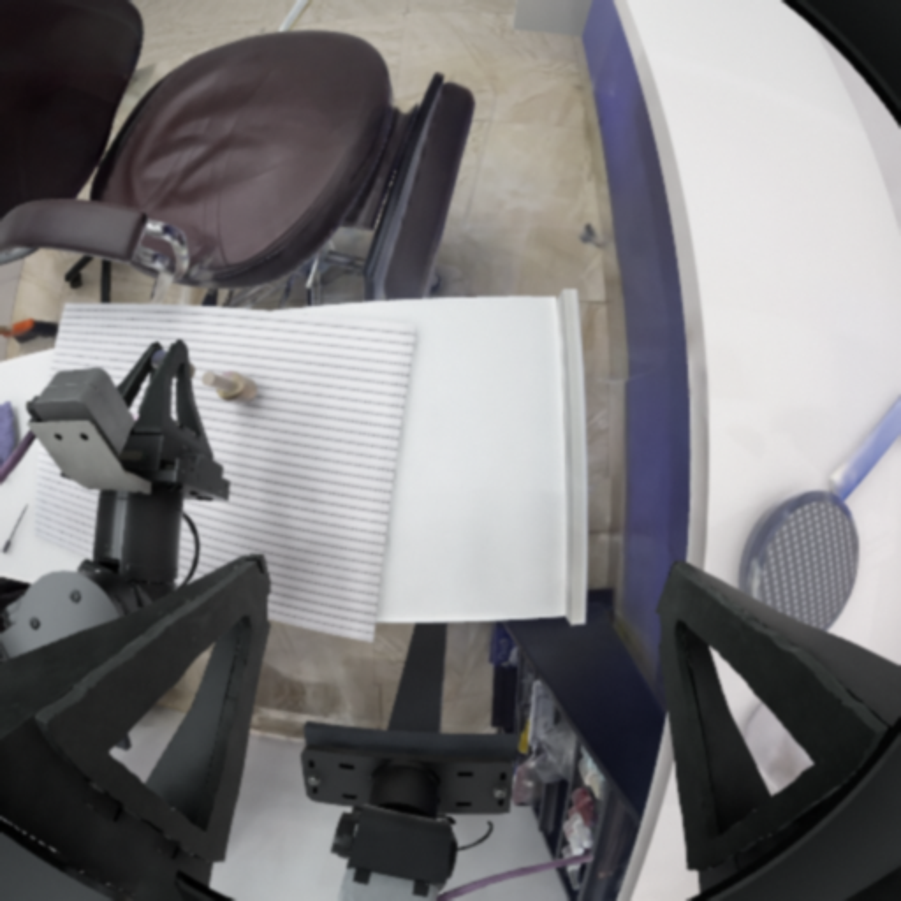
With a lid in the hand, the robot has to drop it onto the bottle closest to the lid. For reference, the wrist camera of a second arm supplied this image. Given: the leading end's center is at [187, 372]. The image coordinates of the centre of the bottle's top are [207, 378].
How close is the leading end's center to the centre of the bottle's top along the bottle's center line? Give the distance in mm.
Can't tell exactly at this size: about 22 to 62 mm. A closer look would help.
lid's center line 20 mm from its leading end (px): [173, 365]
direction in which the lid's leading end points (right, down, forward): [-0.01, 0.08, 1.00]
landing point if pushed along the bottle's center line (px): [207, 378]
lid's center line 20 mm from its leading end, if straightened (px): [172, 367]
